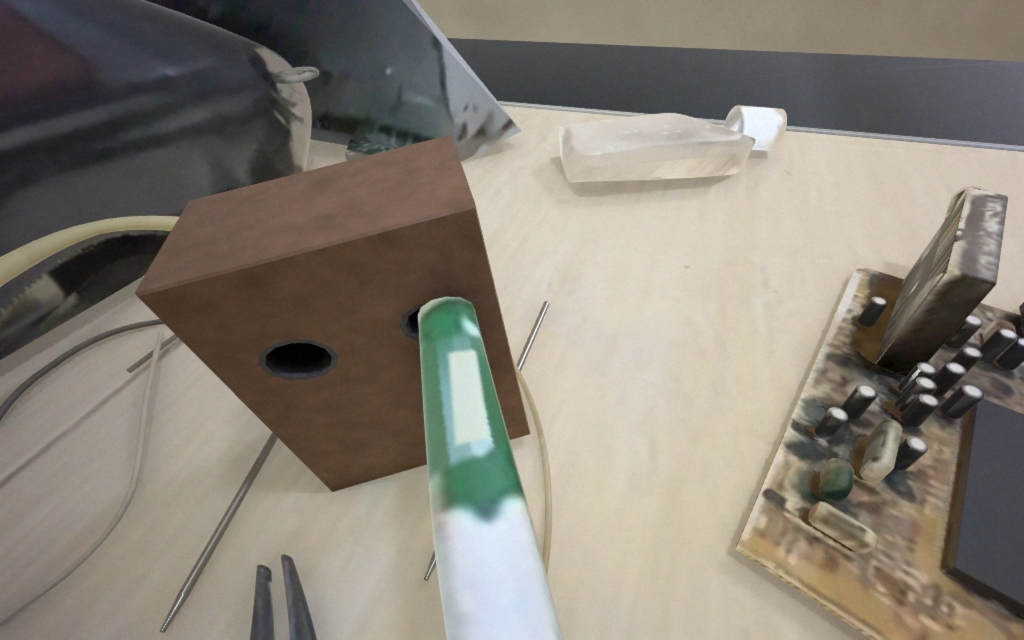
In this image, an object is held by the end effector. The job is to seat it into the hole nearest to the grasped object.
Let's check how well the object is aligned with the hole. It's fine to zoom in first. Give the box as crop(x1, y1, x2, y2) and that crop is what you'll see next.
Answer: crop(240, 160, 570, 490)
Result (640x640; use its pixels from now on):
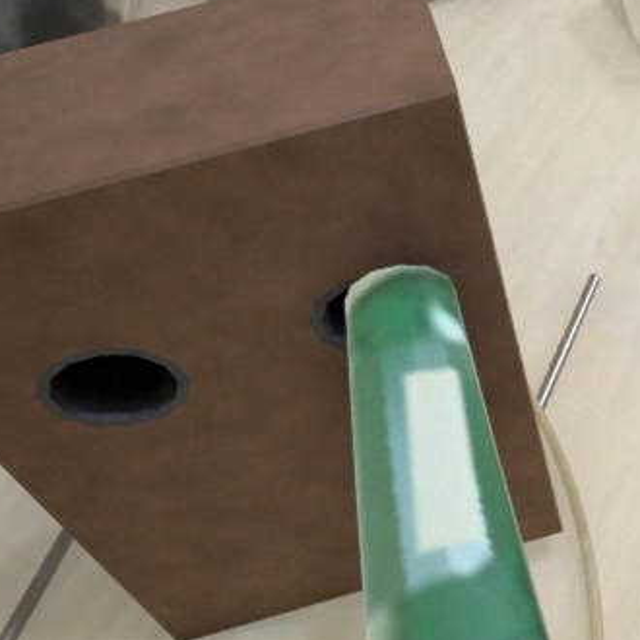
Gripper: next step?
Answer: Swing the object's back end 7° toward the viewer, pivoting on its leading end. Shift the object 2 mm to the left and 9 mm away from the viewer. Then push it straight in.
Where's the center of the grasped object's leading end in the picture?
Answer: x=400, y=294
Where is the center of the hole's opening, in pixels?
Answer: x=382, y=315
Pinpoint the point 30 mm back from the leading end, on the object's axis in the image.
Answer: x=451, y=574
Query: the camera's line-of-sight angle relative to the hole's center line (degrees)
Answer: 43°
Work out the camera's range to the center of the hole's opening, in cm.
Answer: 10.0 cm
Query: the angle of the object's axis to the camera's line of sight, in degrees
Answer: 49°
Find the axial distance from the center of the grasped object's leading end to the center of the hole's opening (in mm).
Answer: 7 mm
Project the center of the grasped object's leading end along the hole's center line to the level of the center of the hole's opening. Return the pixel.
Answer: x=392, y=253
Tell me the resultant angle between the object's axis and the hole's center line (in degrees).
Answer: 7°
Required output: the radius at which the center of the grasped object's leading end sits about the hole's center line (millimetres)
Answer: 9 mm
